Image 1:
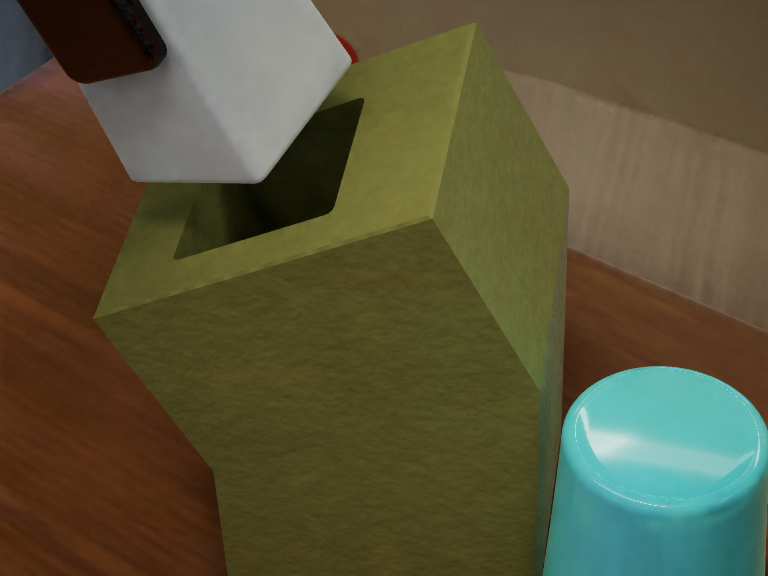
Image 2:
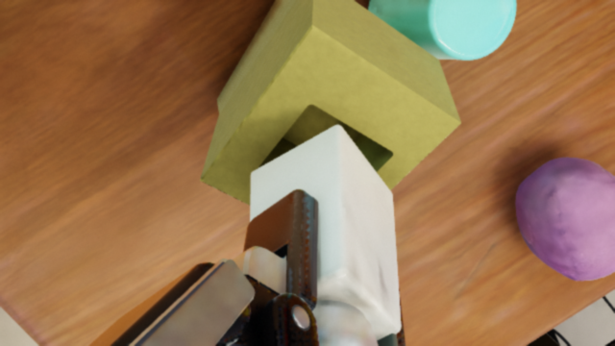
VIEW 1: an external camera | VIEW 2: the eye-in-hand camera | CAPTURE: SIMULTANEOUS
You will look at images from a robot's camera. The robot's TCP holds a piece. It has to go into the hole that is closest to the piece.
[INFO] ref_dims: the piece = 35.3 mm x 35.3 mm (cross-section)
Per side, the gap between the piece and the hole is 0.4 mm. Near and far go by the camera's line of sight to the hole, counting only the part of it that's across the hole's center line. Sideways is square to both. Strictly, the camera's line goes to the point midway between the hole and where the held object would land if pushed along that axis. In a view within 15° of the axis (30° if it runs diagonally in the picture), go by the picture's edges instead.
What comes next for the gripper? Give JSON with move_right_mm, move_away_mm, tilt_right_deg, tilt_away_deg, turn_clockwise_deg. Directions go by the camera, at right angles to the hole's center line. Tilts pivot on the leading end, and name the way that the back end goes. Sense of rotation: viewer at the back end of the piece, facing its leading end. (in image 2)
{"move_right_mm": 0.2, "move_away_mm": 1.6, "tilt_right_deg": -1, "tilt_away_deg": 2, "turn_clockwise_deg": -22}
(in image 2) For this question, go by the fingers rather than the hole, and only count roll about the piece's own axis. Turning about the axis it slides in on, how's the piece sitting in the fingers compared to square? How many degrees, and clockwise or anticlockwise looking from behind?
8.9 degrees clockwise
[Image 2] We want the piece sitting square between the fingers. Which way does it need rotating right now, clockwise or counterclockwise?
It needs rotating counterclockwise, by 8.9°.
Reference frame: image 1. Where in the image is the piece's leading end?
(243, 123)
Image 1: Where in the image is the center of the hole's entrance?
(270, 177)
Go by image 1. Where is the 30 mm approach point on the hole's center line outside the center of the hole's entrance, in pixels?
(190, 60)
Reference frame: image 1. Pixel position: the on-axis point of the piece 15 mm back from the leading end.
(205, 63)
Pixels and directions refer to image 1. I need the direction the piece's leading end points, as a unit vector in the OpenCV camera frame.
[0.43, 0.71, 0.56]
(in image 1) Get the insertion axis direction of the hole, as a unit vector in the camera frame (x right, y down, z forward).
[0.46, 0.70, 0.55]
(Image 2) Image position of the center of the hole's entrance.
(323, 163)
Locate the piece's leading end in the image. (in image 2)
(322, 183)
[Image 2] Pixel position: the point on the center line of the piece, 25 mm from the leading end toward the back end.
(324, 235)
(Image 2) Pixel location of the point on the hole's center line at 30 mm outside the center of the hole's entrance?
(322, 222)
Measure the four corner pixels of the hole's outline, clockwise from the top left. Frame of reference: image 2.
(310, 102), (395, 153), (334, 214), (254, 172)
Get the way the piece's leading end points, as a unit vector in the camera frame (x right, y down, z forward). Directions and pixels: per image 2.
[0.01, -0.61, 0.79]
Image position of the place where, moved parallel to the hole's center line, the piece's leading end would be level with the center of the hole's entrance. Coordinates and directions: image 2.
(322, 159)
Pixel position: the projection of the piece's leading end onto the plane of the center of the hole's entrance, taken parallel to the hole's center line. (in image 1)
(276, 172)
